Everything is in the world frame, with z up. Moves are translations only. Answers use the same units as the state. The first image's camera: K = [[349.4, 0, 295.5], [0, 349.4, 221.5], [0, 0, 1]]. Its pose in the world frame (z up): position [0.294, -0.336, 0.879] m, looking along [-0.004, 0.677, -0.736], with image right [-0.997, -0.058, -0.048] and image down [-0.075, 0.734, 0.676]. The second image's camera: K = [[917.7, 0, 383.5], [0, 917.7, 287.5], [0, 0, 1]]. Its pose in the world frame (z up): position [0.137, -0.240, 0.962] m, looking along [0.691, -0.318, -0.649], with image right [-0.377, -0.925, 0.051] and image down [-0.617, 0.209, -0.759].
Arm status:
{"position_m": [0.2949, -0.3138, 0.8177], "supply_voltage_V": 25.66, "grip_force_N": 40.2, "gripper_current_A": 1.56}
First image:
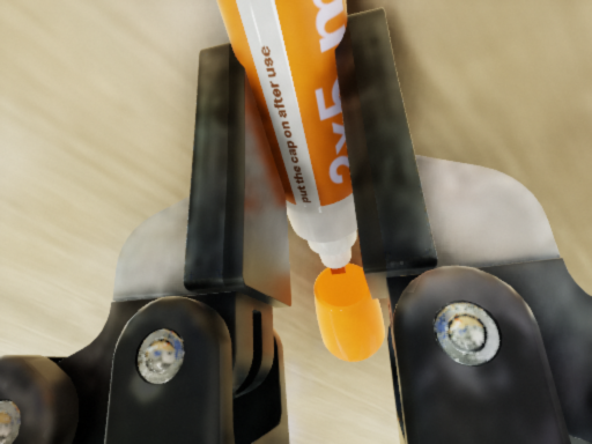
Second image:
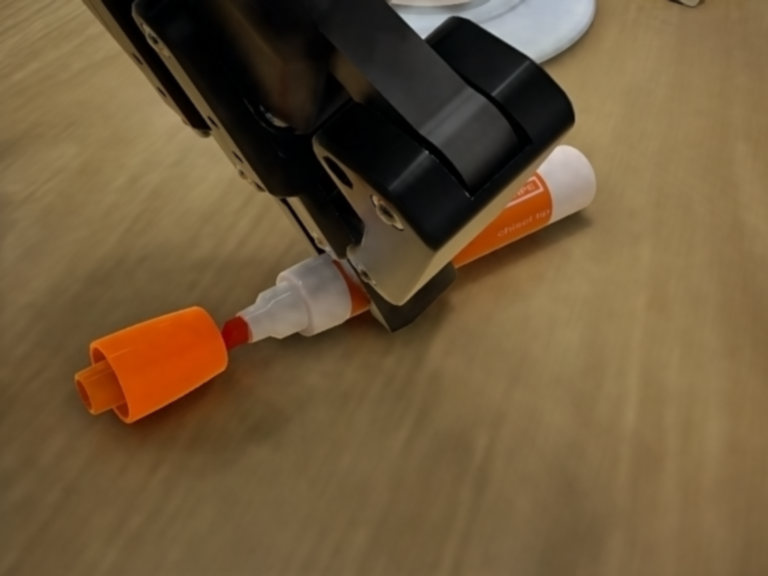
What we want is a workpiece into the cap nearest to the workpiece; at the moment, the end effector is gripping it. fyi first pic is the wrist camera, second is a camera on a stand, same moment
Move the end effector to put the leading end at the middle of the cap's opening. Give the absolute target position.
[0.2938, -0.3114, 0.8207]
